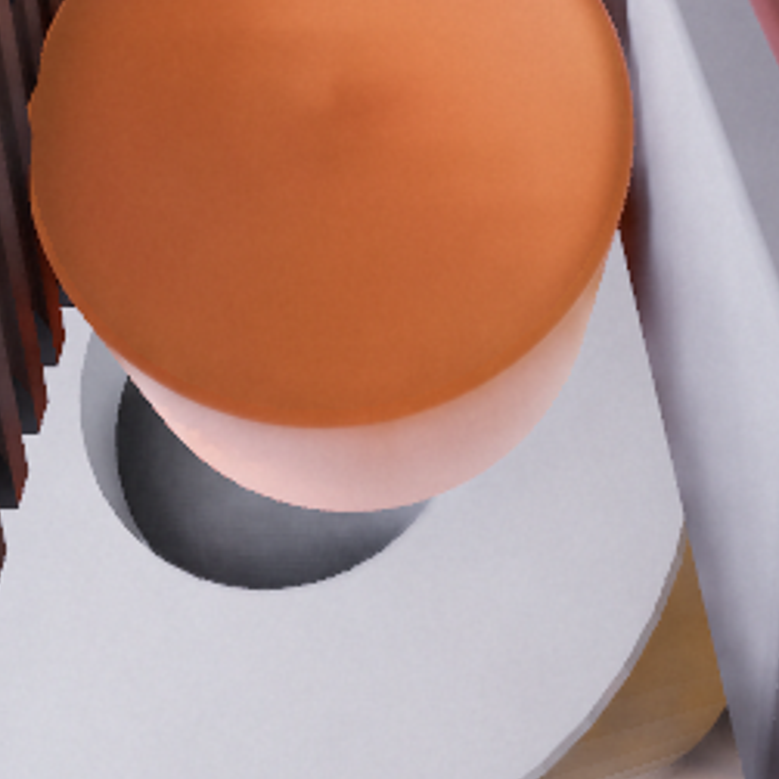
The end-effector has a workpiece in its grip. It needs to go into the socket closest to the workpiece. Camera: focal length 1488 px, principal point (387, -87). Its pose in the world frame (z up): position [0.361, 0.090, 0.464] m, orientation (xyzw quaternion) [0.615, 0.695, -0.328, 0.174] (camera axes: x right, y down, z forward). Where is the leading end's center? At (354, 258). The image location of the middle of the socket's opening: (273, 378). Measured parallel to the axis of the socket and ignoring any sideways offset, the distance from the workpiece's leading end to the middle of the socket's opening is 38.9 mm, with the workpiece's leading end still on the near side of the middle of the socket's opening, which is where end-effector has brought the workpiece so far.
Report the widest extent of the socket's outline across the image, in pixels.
403
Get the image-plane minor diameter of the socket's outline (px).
381
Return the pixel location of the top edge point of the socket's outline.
(280, 193)
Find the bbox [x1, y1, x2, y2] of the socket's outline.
[80, 193, 468, 590]
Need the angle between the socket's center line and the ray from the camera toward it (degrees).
16
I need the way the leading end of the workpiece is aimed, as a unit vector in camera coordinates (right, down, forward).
[0.03, 0.48, 0.88]
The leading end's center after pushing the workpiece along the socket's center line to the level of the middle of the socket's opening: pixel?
(383, 418)
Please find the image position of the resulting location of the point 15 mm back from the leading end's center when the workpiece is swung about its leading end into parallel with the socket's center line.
(336, 157)
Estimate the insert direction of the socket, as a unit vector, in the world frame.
[0.37, -0.53, -0.77]
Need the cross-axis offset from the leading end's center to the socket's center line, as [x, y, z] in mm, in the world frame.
[-1.2, -8.0, 4.9]
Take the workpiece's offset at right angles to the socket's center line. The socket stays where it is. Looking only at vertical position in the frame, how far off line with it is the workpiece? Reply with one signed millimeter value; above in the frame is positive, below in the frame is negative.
-3.3 mm
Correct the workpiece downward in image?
No
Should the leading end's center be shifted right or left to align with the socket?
Left
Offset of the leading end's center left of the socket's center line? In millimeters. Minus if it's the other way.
-8.9
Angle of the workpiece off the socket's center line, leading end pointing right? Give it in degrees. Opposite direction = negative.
-1
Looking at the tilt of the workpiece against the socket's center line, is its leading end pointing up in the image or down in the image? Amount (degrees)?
3° up
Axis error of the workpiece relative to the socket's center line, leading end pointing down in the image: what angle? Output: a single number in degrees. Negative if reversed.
-3
